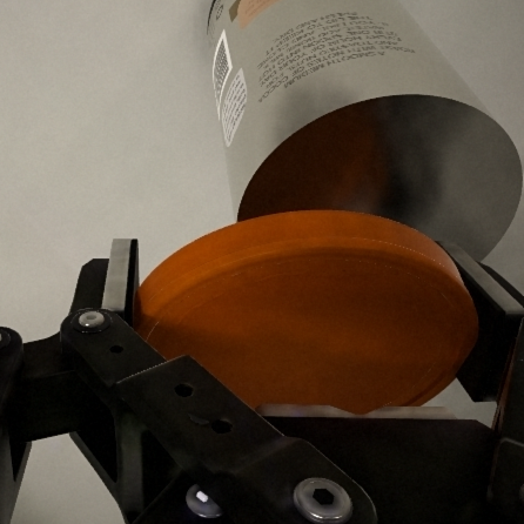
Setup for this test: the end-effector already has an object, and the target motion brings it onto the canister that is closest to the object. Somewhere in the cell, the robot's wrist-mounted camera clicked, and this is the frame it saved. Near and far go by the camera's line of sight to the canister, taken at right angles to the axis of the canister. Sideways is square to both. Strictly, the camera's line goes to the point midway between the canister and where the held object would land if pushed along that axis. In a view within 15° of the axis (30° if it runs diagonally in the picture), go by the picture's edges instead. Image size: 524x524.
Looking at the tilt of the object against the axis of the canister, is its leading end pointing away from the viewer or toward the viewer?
Toward
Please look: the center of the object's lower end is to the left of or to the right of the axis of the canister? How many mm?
27.2 mm left
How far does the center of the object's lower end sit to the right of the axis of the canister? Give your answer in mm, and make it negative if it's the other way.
-27.2
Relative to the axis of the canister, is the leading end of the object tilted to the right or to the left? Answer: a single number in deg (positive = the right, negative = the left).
1.3
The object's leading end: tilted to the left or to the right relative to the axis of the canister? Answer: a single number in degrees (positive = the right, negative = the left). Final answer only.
1.3
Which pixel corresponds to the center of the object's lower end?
[289, 329]
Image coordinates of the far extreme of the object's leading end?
[322, 406]
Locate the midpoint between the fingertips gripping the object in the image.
[270, 259]
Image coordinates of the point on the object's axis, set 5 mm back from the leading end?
[292, 347]
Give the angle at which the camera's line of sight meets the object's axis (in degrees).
54.7
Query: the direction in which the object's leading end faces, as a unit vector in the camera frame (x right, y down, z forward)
[0.00, -0.72, 0.70]
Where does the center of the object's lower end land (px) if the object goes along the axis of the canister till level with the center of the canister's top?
[270, 240]
